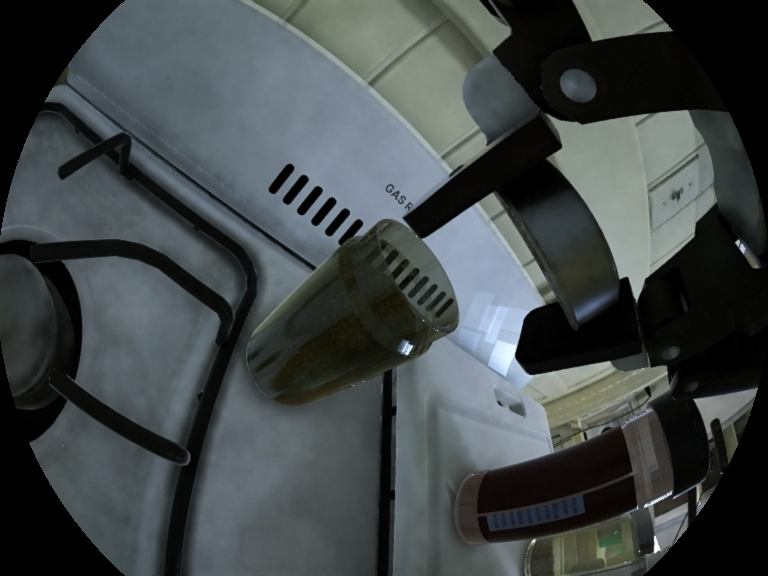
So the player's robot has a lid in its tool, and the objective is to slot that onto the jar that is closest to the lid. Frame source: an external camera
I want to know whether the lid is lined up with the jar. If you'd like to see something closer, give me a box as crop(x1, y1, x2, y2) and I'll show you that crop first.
crop(270, 100, 670, 500)
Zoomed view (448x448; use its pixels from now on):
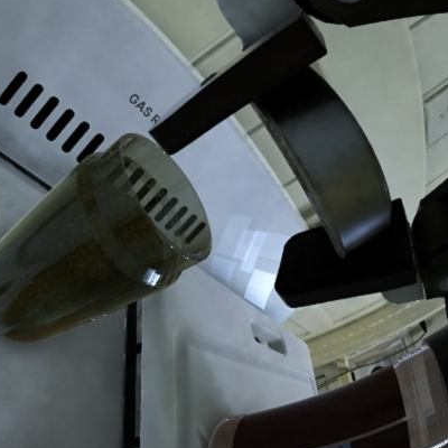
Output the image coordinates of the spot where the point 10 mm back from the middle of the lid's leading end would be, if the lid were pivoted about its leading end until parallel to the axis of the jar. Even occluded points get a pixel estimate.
(328, 148)
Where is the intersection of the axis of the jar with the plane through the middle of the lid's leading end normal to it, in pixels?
(267, 128)
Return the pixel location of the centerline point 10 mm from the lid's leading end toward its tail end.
(328, 148)
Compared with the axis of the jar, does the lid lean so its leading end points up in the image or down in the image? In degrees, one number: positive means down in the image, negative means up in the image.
0
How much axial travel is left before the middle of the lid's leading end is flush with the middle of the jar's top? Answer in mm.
30.8 mm
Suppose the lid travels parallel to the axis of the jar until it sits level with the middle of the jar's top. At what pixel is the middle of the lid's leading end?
(190, 232)
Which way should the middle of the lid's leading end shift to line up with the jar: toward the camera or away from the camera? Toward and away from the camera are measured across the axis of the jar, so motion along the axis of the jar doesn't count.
away
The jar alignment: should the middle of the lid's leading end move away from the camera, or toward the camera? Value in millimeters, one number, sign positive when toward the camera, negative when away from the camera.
-3.0
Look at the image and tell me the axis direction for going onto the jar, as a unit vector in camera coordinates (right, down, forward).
[-0.71, 0.49, 0.51]
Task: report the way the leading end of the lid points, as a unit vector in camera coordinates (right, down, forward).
[-0.72, 0.49, 0.49]
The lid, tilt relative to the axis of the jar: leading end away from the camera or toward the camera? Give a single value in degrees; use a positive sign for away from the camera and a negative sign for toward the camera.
-1
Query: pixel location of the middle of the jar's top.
(171, 192)
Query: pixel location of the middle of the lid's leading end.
(294, 170)
